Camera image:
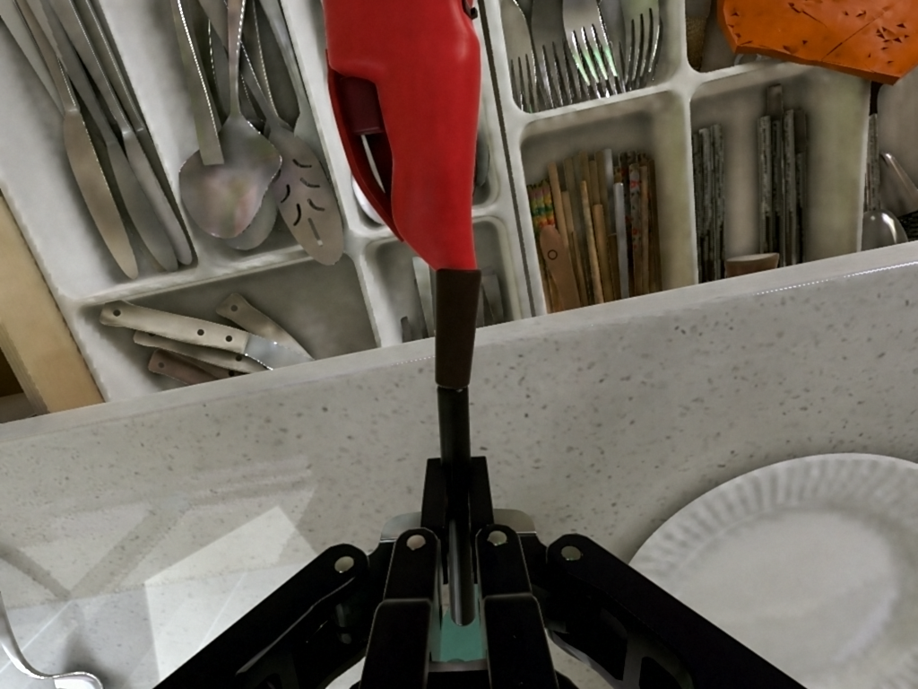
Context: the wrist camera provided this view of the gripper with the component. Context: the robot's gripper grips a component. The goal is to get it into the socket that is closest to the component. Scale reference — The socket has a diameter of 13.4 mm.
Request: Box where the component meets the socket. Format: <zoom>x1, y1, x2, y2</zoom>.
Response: <zoom>390, 519, 560, 689</zoom>
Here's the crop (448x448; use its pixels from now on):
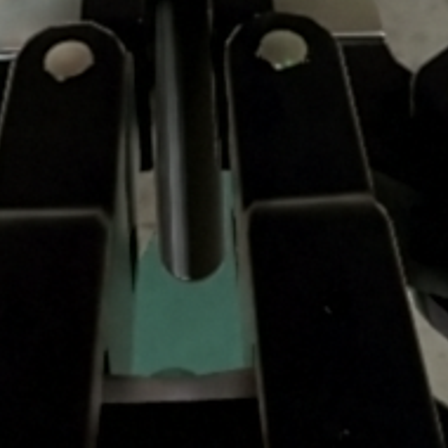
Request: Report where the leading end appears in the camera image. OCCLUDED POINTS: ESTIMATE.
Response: (192, 257)
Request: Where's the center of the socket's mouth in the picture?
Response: (173, 409)
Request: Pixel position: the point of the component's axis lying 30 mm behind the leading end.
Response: (184, 100)
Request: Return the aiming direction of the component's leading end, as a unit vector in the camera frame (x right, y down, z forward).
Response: [0.04, 0.95, 0.31]
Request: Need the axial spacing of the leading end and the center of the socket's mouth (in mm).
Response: 31.6 mm
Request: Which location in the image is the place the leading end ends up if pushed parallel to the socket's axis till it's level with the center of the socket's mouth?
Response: (198, 406)
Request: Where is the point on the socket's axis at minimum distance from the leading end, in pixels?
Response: (165, 260)
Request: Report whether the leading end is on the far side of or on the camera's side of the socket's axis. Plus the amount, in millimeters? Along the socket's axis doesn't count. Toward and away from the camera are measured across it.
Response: Far side, 0.1 mm
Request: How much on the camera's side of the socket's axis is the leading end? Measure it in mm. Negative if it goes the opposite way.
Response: -0.1
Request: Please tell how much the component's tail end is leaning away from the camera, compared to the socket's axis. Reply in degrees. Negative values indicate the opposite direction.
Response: 0
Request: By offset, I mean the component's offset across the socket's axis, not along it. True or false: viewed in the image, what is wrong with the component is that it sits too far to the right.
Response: True
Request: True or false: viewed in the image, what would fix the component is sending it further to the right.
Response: False
